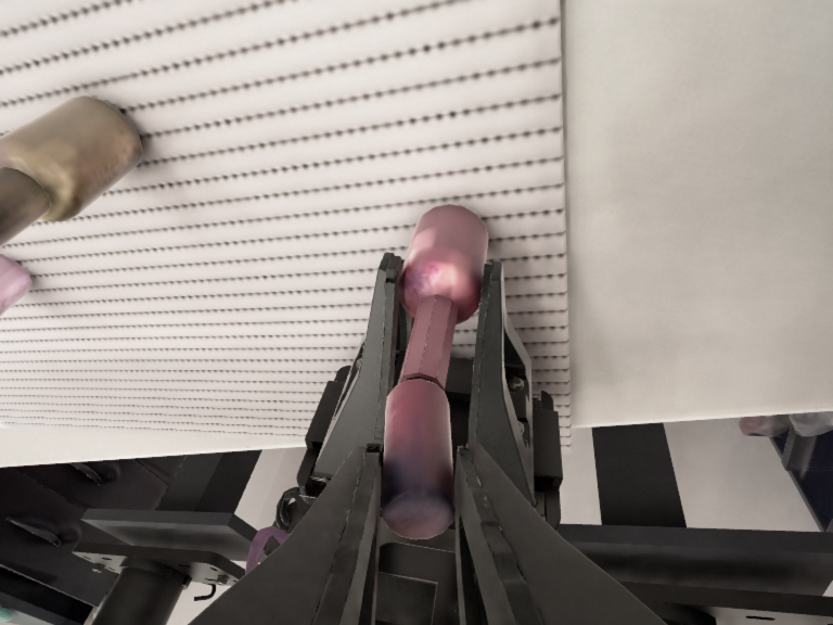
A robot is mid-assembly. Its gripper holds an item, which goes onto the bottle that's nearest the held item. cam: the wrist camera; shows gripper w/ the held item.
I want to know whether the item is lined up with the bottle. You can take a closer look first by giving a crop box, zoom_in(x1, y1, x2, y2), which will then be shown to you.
zoom_in(250, 270, 550, 570)
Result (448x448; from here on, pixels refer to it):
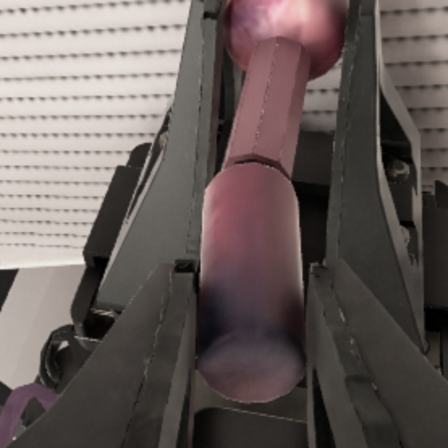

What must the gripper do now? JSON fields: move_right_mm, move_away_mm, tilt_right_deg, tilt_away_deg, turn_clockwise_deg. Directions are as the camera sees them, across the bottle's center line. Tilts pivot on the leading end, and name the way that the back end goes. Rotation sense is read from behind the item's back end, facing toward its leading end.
{"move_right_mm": 0.2, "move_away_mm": 0.3, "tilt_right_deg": -8, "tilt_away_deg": 19, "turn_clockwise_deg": 0}

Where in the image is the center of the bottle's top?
(256, 175)

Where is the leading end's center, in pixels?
(250, 199)

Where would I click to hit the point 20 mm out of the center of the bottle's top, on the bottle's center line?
(235, 280)

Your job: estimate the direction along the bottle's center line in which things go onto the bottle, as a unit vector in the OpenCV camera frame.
[0.17, -0.70, 0.69]

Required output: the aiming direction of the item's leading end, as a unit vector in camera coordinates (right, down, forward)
[0.00, -0.47, 0.88]

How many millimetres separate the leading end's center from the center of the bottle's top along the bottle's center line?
5.3 mm

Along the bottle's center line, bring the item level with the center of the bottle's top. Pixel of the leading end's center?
(255, 174)
